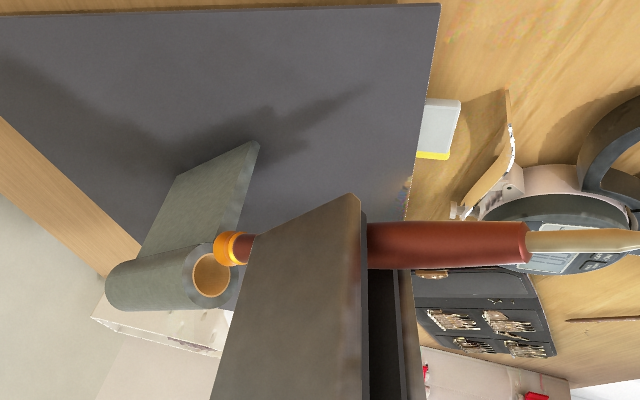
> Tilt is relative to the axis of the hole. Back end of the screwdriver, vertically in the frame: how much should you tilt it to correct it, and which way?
6°, up
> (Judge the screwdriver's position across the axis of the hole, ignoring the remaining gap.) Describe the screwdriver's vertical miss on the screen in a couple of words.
Too far up
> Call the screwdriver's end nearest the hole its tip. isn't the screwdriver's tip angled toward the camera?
no
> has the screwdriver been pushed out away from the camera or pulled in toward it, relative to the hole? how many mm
pushed out away from the camera, 3 mm
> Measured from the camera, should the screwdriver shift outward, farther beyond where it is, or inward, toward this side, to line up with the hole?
Inward
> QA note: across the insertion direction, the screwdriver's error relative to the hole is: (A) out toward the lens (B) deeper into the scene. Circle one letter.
B
